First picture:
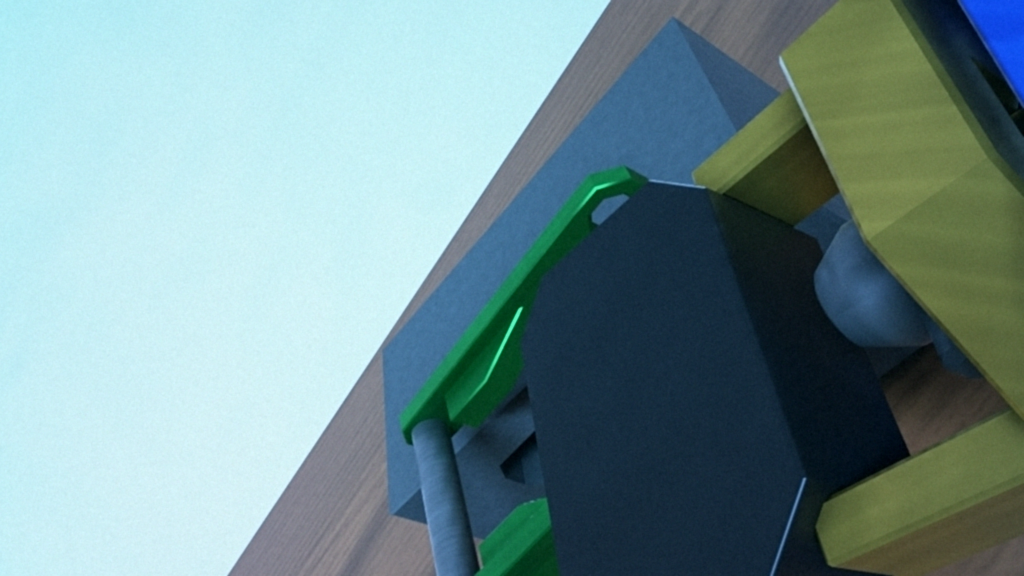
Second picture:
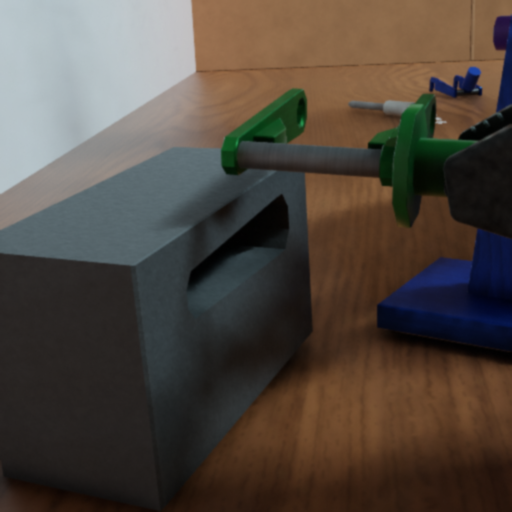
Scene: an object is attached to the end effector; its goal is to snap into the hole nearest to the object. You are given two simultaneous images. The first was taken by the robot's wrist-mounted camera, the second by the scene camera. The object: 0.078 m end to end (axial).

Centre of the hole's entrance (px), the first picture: (621, 387)
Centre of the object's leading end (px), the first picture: (514, 313)
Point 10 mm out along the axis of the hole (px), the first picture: (632, 427)
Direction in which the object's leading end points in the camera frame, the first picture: [-0.22, -0.65, 0.73]
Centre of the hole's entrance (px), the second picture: (244, 253)
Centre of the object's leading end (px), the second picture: (262, 130)
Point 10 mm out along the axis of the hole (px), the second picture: (275, 256)
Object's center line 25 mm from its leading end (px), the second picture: (346, 134)
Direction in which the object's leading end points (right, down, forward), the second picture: [-0.95, -0.10, 0.31]
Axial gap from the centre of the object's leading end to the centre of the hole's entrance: 4 mm
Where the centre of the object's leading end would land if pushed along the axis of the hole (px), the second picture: (249, 129)
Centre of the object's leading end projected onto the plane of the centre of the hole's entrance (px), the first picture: (511, 296)

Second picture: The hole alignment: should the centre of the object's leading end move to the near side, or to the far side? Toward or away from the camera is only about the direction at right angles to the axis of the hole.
Far side

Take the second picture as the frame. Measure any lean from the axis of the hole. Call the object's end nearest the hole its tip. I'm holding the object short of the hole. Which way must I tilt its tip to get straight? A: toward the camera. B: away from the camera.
B

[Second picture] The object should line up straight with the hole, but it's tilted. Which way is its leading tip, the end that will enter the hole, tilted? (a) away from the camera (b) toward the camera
b

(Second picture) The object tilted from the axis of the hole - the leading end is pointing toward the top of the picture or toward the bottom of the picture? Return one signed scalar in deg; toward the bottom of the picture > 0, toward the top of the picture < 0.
-1

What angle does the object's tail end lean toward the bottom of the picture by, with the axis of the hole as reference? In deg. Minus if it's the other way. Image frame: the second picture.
1
